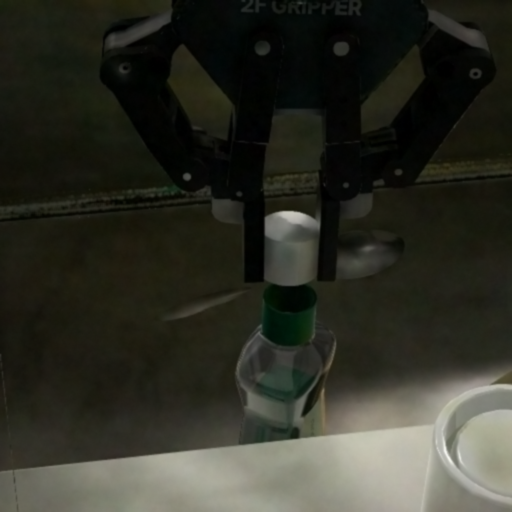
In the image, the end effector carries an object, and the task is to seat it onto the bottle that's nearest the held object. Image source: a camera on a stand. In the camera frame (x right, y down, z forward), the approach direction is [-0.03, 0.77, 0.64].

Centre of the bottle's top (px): [289, 296]
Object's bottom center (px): [287, 268]
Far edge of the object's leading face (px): [288, 252]
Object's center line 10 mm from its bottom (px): [288, 246]
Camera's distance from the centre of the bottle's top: 54.3 cm
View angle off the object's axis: 56.1 degrees
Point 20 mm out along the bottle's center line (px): [292, 255]
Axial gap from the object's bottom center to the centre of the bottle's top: 12 mm
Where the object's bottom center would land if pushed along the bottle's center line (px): [286, 293]

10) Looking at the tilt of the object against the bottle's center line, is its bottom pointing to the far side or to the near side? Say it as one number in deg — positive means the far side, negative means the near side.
-6.2

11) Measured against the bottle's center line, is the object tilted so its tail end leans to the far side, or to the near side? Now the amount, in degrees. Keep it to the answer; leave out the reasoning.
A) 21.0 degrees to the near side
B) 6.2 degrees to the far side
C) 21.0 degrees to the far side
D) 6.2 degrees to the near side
B

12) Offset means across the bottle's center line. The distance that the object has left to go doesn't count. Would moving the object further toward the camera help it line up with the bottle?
Yes

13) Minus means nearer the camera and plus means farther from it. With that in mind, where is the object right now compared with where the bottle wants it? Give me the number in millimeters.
+2 mm

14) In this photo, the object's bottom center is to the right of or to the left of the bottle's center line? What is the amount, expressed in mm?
2 mm left

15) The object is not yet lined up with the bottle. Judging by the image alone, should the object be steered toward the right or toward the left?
Toward the right
